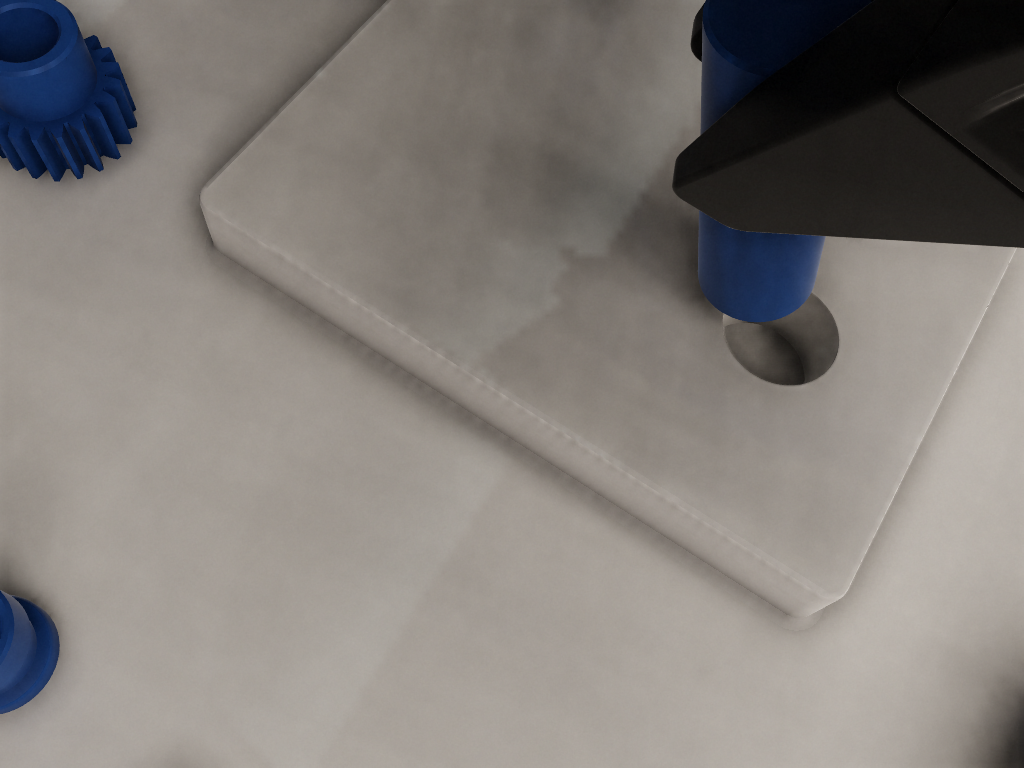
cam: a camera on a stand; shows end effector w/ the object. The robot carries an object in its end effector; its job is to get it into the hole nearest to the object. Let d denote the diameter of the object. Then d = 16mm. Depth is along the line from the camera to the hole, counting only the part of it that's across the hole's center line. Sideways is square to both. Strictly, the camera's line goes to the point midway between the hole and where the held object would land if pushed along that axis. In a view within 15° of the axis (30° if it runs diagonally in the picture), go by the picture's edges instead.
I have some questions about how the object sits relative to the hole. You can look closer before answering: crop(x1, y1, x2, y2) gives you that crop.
crop(434, 0, 1024, 590)
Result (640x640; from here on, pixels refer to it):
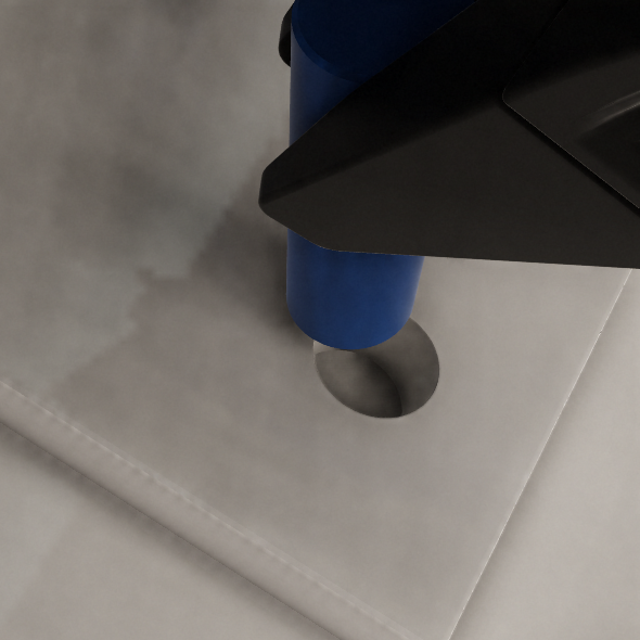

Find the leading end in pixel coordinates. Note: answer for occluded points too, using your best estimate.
(349, 296)

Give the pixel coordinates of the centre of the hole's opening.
(376, 358)

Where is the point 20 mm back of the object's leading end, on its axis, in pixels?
(360, 204)

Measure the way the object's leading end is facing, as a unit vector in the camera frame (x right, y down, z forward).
[0.16, 0.41, 0.90]

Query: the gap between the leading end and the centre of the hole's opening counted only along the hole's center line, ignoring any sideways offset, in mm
6.3

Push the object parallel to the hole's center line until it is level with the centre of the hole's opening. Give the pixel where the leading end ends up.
(334, 320)

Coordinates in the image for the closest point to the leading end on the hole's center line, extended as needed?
(393, 336)

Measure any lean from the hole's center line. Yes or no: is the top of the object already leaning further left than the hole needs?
yes

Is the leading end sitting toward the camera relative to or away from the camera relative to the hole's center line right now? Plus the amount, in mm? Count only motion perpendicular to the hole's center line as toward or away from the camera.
1.6 mm away

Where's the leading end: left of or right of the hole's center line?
Left
